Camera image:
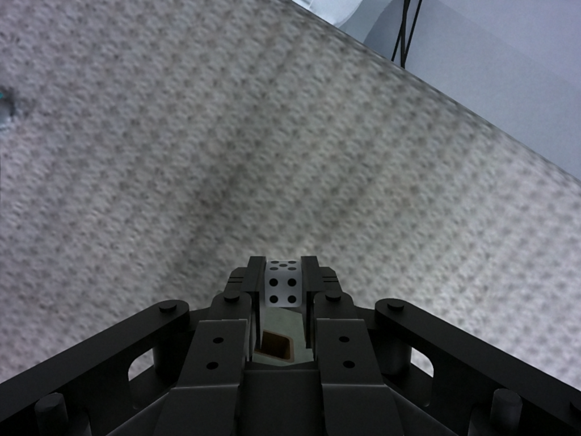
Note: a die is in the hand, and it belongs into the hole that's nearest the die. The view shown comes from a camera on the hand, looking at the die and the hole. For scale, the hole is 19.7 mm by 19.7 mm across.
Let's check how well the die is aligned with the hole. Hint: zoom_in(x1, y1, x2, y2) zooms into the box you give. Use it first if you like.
zoom_in(200, 260, 340, 400)
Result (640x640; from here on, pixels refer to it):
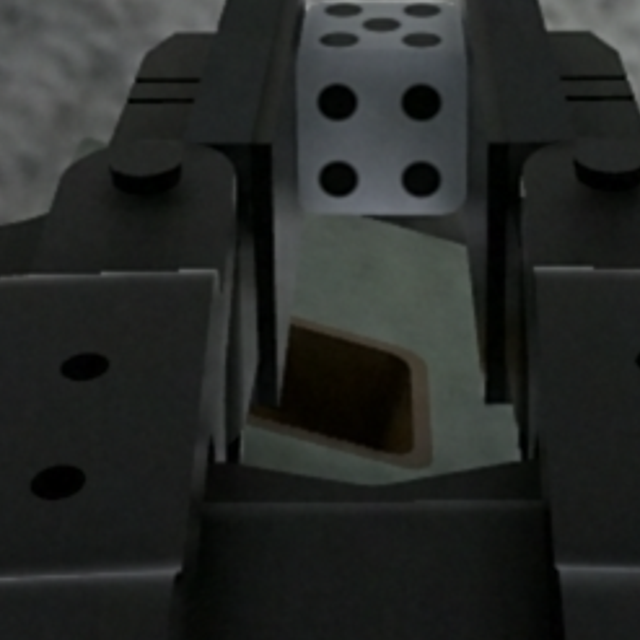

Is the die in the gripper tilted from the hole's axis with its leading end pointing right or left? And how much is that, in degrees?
17° right

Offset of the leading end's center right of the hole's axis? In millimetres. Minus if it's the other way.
0.4

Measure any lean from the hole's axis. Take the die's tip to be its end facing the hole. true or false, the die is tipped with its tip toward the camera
false

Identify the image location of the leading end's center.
(382, 181)

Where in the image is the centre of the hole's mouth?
(315, 378)

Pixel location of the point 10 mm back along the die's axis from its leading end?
(382, 83)

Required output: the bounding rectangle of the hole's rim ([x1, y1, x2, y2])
[206, 305, 414, 460]

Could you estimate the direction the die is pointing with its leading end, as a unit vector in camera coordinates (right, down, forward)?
[0.00, 0.97, 0.24]

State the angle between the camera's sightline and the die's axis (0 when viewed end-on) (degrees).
63

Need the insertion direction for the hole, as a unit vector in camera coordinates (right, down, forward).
[-0.30, 0.95, 0.13]

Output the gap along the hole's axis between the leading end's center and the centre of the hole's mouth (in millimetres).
20.9

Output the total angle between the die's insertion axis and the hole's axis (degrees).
18

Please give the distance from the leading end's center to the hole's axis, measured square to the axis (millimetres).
0.4
